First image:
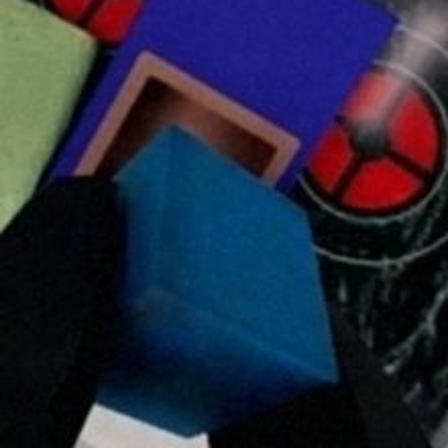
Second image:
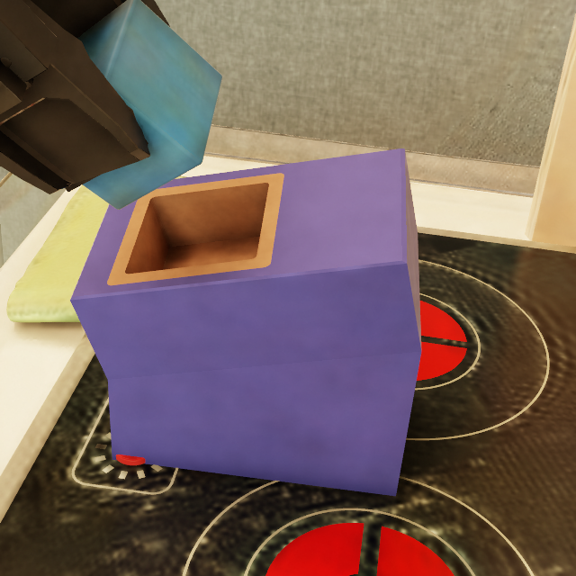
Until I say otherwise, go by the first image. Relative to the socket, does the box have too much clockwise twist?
Yes.

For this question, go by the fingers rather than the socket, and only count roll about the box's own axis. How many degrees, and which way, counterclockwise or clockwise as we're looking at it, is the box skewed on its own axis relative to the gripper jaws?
8 degrees clockwise

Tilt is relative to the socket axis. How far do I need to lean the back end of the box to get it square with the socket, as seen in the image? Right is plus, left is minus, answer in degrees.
5°

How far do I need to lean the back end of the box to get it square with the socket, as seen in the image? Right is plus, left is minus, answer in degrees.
5°

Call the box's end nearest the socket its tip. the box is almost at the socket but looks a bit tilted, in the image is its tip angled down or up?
its tip is angled up.

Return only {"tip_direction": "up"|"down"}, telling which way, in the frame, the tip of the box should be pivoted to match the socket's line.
{"tip_direction": "down"}
